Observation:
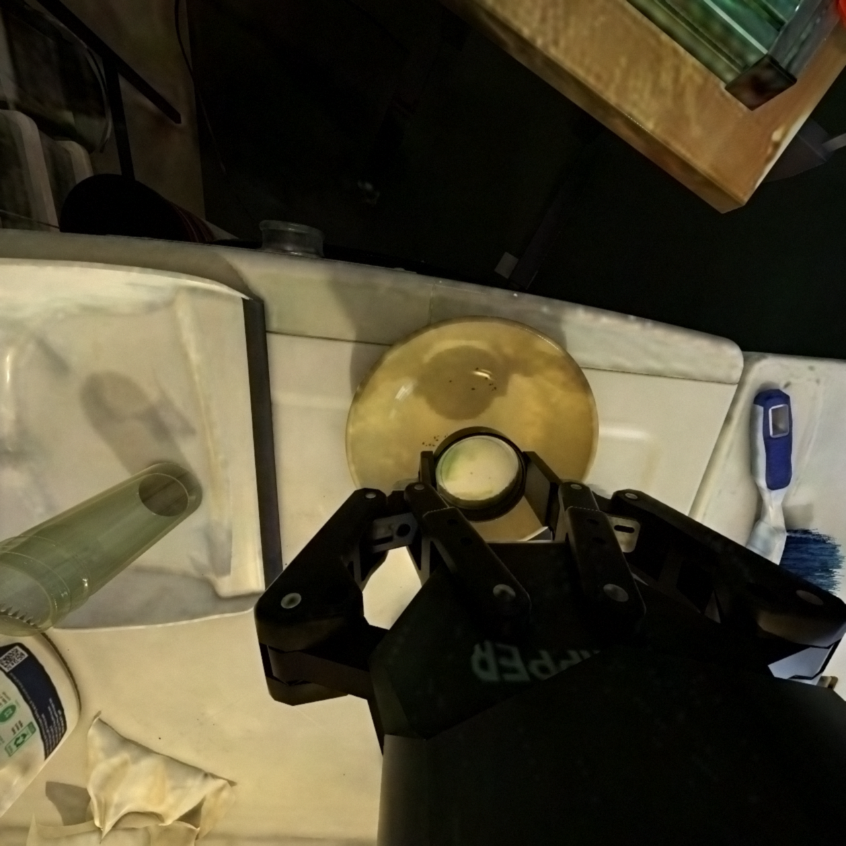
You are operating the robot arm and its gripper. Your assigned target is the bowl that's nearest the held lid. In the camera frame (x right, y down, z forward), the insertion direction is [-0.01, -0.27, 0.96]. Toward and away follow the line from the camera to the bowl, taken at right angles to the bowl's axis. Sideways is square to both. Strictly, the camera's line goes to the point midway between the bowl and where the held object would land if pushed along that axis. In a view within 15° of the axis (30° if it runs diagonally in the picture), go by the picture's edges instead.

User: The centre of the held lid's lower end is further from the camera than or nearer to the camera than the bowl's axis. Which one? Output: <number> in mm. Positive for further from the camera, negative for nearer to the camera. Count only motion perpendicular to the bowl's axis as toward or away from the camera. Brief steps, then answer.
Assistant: Leading end at (475, 469), bowl at (471, 448)
Gap along the axis ≈ 10.1 mm
Pushed straight in, it lands at (472, 462)
Its miss has a component of 13.3 px further from the camera
Scale that way ≈ 1.62 px/mm
Offset = 13.3 / 1.62 = 8.2 mm
=> 8.2
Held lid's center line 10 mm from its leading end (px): (478, 477)
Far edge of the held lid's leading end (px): (491, 506)
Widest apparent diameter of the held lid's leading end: 92 px
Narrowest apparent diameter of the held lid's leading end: 83 px
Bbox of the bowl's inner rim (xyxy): [351, 321, 593, 550]
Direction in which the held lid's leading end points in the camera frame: [-0.03, -0.27, 0.96]
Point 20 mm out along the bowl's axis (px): (478, 461)
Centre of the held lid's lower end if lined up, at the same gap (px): (474, 454)
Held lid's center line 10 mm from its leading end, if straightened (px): (478, 477)
